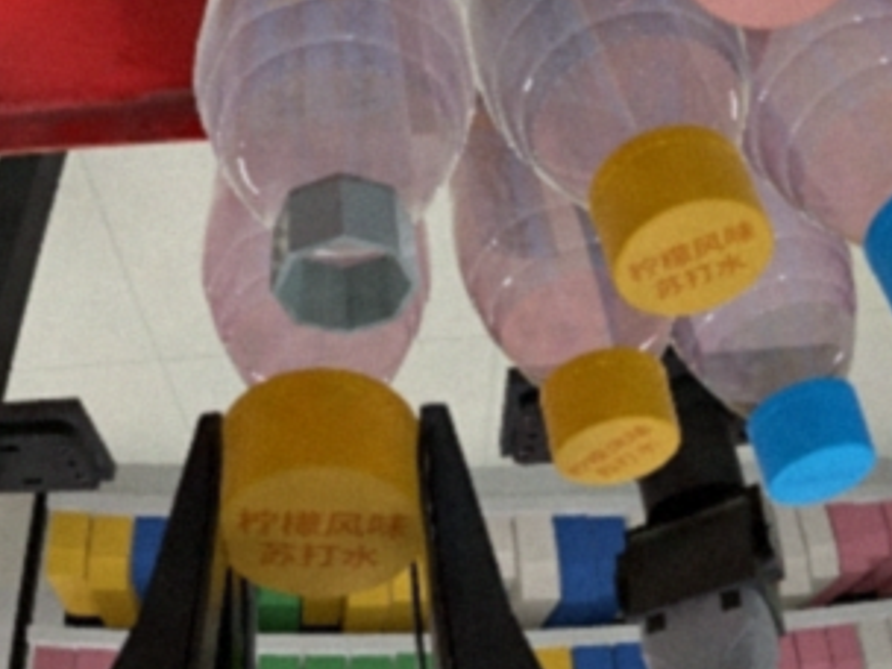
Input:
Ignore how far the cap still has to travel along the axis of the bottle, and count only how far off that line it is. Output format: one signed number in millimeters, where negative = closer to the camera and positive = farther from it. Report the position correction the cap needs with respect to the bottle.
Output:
-2.2
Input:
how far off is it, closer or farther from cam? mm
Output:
farther, 2.2 mm
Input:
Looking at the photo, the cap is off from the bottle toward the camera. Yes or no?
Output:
No
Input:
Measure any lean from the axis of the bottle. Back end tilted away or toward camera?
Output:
toward
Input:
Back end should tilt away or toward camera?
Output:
away
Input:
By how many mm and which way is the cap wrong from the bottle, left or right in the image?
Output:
4.9 mm left
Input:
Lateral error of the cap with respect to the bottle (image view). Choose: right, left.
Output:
Left
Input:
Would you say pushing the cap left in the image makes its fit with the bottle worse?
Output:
Yes
